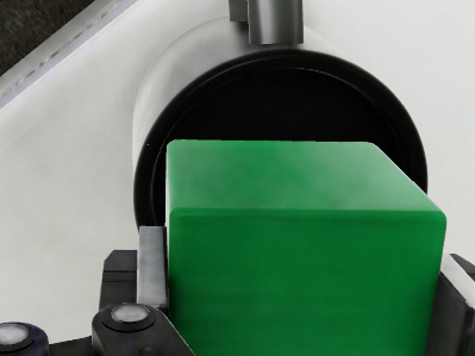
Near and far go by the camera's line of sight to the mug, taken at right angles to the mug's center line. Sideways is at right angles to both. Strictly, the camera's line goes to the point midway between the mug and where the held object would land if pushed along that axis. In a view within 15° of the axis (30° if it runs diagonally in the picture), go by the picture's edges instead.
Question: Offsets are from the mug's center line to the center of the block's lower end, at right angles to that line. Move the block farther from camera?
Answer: Yes
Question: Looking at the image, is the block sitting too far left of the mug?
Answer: Yes
